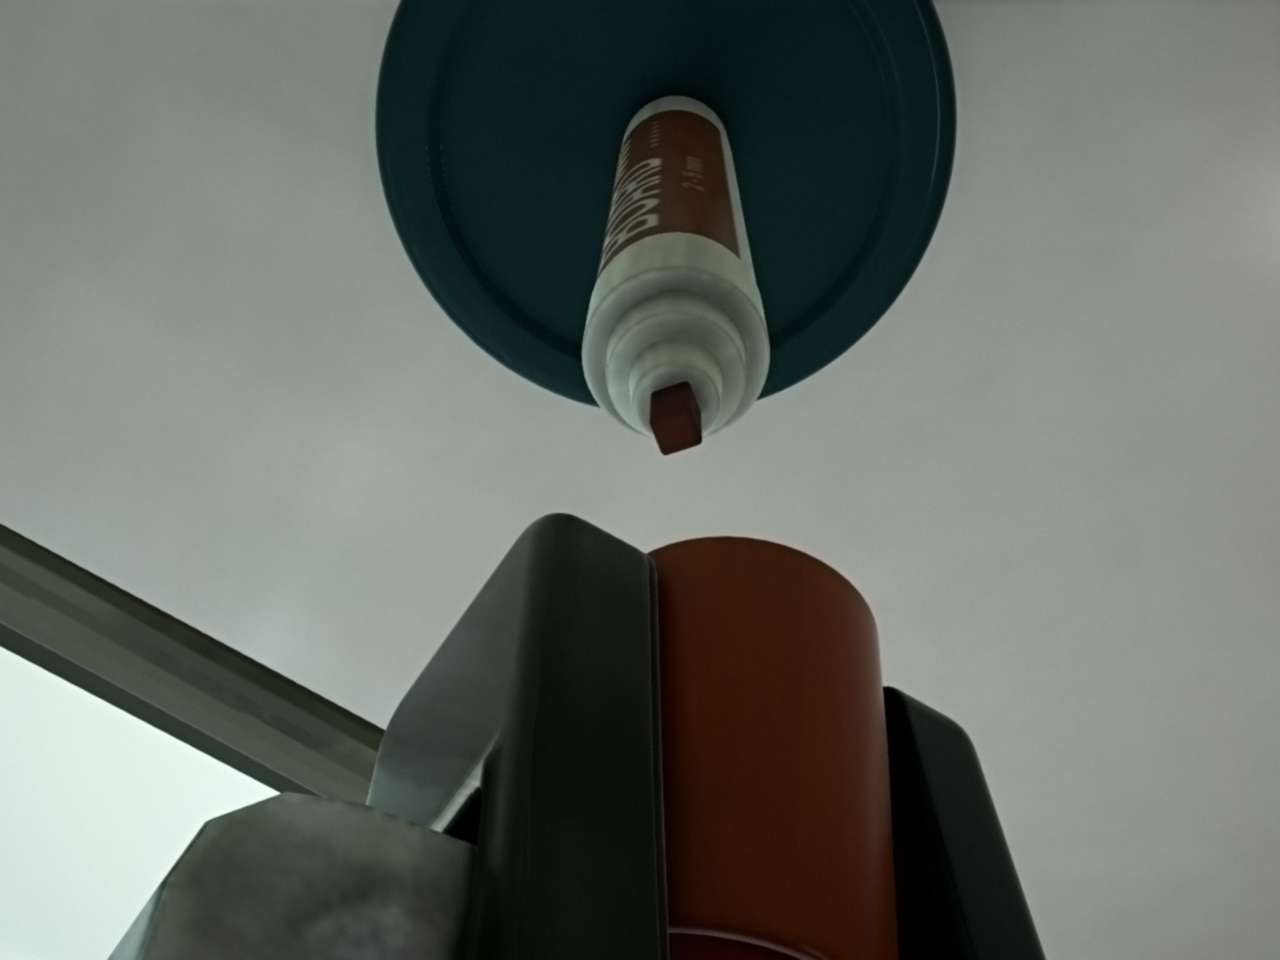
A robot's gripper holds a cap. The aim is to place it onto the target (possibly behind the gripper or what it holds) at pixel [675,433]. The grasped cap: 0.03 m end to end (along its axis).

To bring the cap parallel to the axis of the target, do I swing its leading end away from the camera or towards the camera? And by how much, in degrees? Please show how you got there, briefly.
If it were straight, the cap would be seen about 34° from end-on
It's seen about 48° from end-on
Its tail end leans 48 - 34 = 14° away from the camera, so its leading end points towards the camera
Answer: Away, 14°

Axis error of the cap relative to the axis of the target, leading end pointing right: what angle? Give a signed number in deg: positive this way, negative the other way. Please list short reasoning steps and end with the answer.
Leading end at (734, 636)
20 mm back along its center line: (708, 921)
If it were straight, that would be at (751, 858)
The difference has a component of 45.2 px left
At about 19.6 px/mm, that's 45.2 / 19.6 = 2.3 mm
Its tail end leans asin(2.3 / 20) = 7° that way, so its leading end points right
Answer: 7

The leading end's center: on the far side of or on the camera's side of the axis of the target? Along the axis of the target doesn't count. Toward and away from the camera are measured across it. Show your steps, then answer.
Leading end at (734, 636), target at (675, 433)
Gap along the axis ≈ 26.8 mm
Pushed straight on, it lands at (721, 456)
Its miss has a component of 25.0 px away from the camera
Scale that way ≈ 11.0 px/mm
Offset = 25.0 / 11.0 = 2.3 mm
Answer: Far side

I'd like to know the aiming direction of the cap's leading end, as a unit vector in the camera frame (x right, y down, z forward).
[0.12, -0.65, 0.75]

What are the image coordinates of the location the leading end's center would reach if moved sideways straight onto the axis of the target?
(676, 607)
